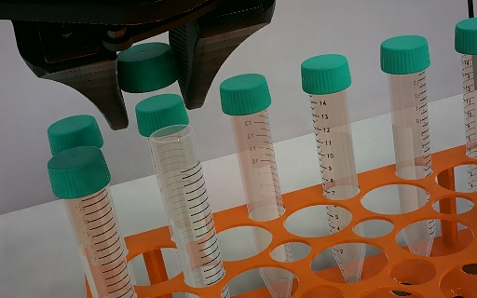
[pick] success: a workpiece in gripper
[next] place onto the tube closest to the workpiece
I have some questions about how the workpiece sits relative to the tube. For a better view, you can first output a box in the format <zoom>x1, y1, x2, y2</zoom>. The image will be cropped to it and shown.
<zoom>70, 10, 240, 180</zoom>
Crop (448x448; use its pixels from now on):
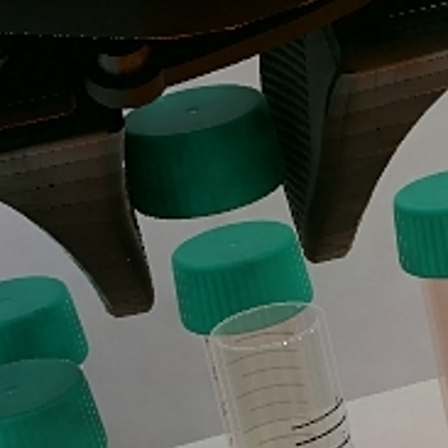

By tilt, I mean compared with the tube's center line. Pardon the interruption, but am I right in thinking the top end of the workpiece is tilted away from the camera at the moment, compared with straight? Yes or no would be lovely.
No

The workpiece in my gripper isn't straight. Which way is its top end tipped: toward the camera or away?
Toward the camera.

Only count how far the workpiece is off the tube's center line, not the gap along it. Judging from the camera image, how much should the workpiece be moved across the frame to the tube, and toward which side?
3.4 mm toward the right

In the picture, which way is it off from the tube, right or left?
left
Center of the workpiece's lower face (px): [209, 187]
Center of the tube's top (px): [267, 325]
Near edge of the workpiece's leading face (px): [215, 215]
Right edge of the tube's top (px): [325, 311]
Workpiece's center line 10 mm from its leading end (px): [193, 117]
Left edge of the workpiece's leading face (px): [131, 204]
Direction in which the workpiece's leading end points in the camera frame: [0.15, 0.88, 0.45]
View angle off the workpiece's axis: 70°
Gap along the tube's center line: 21.1 mm
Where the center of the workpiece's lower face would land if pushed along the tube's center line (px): [243, 330]
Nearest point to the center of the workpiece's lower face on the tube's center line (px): [234, 182]
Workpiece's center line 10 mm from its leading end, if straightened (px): [192, 116]
